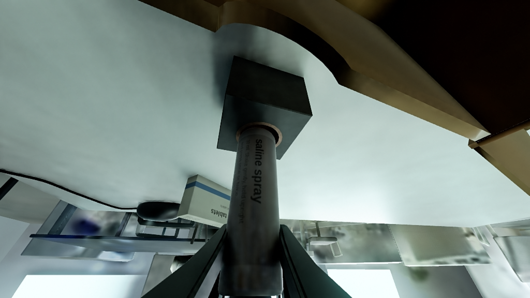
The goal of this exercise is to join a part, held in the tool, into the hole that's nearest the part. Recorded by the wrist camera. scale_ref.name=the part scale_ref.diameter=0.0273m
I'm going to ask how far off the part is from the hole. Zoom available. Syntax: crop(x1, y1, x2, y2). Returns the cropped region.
crop(130, 60, 350, 280)
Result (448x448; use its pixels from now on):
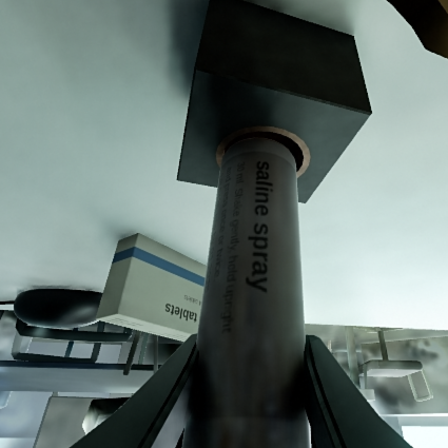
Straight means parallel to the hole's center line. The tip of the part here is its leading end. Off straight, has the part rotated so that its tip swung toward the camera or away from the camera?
Away from the camera
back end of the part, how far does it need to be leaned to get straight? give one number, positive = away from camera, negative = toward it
+4°
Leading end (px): (258, 162)
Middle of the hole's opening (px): (263, 159)
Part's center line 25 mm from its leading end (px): (256, 218)
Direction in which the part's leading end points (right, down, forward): [0.00, -0.77, 0.64]
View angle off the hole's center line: 50 degrees
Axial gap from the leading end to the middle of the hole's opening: 1.2 mm
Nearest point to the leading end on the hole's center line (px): (263, 162)
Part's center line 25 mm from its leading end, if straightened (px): (256, 221)
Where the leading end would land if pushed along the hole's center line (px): (258, 159)
